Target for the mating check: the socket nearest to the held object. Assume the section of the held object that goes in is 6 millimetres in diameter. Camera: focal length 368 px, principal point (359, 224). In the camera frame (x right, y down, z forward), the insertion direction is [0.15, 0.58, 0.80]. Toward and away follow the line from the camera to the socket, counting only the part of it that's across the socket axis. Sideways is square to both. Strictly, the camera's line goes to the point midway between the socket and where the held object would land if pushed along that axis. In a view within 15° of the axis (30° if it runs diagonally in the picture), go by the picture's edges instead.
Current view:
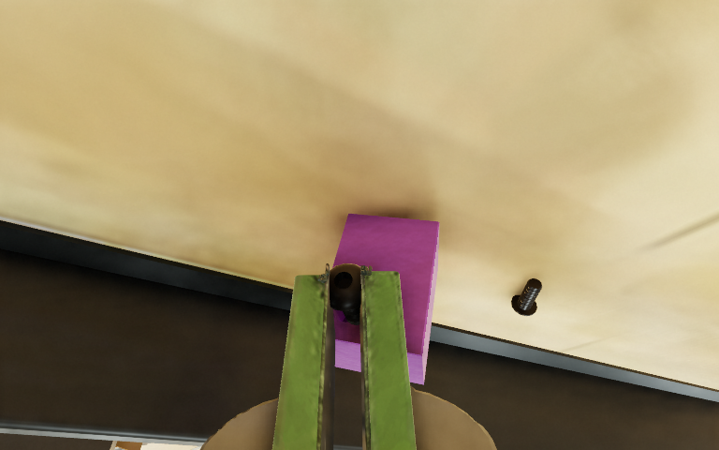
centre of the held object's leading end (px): (357, 315)
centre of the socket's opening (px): (346, 309)
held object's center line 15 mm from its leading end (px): (347, 289)
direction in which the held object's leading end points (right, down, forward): [0.15, 0.56, 0.81]
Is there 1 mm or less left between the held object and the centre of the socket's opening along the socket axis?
no
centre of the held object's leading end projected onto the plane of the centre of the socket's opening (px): (361, 323)
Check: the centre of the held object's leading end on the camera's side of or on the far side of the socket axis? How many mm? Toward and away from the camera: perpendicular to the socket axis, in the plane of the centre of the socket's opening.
camera's side, 5.5 mm
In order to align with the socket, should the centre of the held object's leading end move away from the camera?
yes
